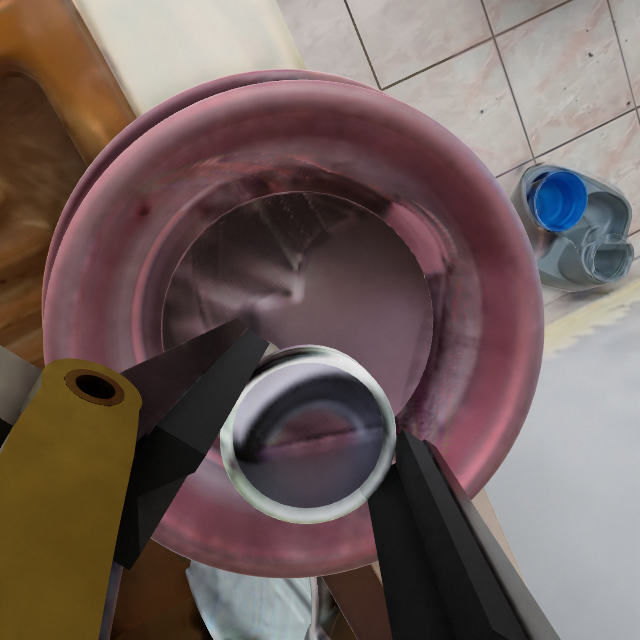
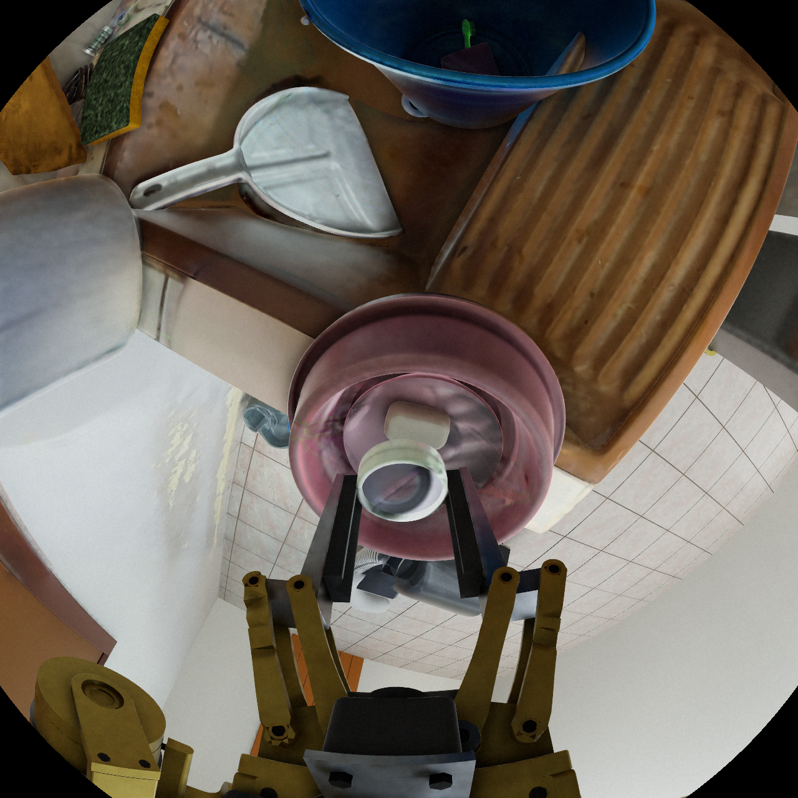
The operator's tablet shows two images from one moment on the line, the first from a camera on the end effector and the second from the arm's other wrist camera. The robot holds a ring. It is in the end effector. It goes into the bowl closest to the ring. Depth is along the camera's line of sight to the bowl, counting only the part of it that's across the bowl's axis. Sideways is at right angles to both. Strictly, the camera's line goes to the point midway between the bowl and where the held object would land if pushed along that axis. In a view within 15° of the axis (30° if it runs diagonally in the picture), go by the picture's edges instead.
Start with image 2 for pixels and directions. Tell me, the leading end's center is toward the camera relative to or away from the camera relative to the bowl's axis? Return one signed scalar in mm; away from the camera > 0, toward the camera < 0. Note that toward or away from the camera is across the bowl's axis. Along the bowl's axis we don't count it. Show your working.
Image 2: leading end at (402, 472), bowl at (417, 486)
Image 1: leading end at (307, 421), bowl at (319, 351)
Let g be the gap along the axis, d the offset away from image 2's camera, and s the offset to the right in image 2
s ≈ -9.8 mm
In image 2 it looks -6.6 mm out along the axis: 0.68 g + 0.73 d + 0.03 s = -6.6
In image 1 it looks -14.2 mm across the axis (right is positive): 0.96 d - 0.29 s = -14.2
Solving: g = 9.8 mm, d = -17.8 mm
Answer: -17.8

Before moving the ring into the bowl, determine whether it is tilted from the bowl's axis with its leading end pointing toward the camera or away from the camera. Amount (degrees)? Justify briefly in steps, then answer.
If it were straight, the ring would be seen about 41° from end-on
It's seen about 43° from end-on
Its tail end leans 43 - 41 = 2° away from the camera, so its leading end points toward the camera
Answer: toward, 2°

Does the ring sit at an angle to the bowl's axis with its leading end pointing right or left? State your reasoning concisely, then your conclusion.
Leading end at (402, 472)
10 mm back along its center line: (402, 485)
If it were straight, that would be at (399, 484)
The difference has a component of 2.6 px right
At about 1.89 px/mm, that's 2.6 / 1.89 = 1.4 mm
Its tail end leans asin(1.4 / 10) = 8° that way, so its leading end points left
Answer: left

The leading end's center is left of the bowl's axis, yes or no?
yes

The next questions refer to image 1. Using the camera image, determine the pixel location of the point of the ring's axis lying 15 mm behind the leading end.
(309, 438)

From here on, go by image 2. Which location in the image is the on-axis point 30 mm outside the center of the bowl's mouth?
(411, 523)

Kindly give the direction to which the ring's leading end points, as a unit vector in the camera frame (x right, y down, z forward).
[0.00, -0.51, 0.86]

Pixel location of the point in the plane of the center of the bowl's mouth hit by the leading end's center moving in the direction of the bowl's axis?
(404, 461)

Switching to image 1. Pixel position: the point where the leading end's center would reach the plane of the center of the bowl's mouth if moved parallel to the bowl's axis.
(303, 409)

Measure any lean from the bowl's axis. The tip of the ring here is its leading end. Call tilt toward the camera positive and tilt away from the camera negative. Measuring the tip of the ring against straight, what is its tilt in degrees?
-8°
